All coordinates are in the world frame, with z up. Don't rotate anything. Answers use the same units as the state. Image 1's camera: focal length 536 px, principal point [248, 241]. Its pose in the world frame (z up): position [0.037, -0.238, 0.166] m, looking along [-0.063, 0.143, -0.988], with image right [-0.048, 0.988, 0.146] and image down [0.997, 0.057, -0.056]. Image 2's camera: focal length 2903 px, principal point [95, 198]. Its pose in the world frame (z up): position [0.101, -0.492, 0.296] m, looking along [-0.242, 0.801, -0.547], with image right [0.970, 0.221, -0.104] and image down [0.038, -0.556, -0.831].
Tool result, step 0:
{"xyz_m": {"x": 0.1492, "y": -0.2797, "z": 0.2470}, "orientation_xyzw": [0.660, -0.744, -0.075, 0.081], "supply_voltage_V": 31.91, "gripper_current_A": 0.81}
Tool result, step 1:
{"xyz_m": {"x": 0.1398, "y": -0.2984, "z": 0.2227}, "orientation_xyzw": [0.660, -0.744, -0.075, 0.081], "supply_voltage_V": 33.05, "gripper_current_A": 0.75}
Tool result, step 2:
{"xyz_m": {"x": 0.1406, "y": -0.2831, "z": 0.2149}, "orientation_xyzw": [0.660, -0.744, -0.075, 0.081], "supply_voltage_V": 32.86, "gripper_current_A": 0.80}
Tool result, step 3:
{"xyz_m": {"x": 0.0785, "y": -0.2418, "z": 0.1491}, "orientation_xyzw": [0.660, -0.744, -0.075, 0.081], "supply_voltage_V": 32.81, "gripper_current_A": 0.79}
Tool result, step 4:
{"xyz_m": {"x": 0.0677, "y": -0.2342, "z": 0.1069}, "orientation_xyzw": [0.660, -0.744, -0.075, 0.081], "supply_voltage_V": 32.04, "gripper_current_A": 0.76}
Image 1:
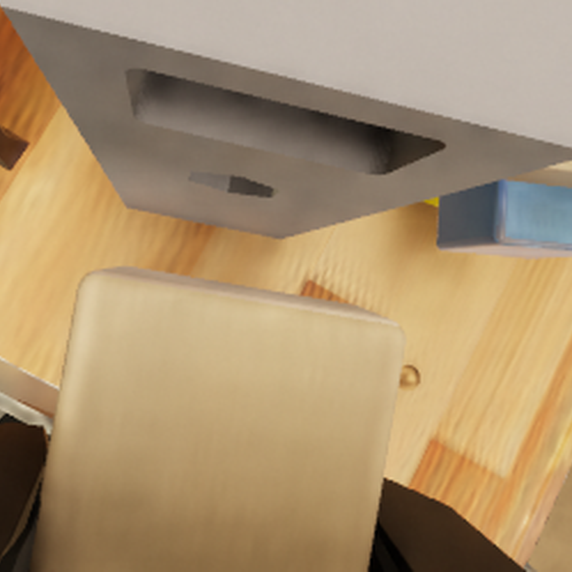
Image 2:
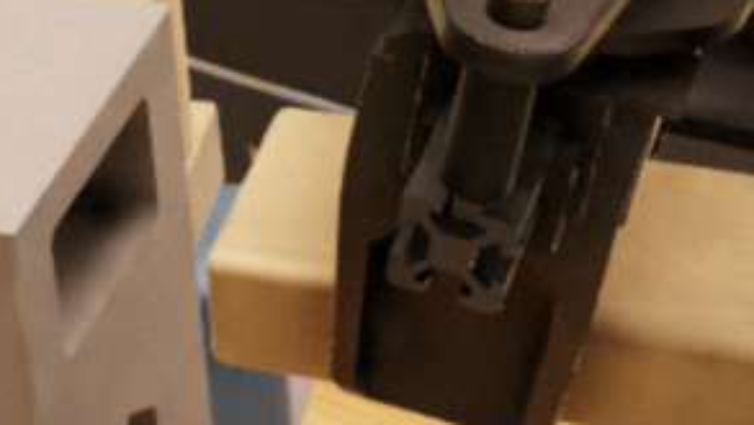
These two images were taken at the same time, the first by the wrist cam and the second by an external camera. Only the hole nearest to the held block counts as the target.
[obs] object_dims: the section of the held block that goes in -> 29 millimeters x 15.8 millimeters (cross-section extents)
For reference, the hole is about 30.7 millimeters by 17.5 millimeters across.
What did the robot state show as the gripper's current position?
{"x": 0.0677, "y": -0.2342, "z": 0.1069}
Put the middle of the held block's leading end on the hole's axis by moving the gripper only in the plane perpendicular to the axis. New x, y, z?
{"x": 0.0678, "y": -0.2337, "z": 0.1050}
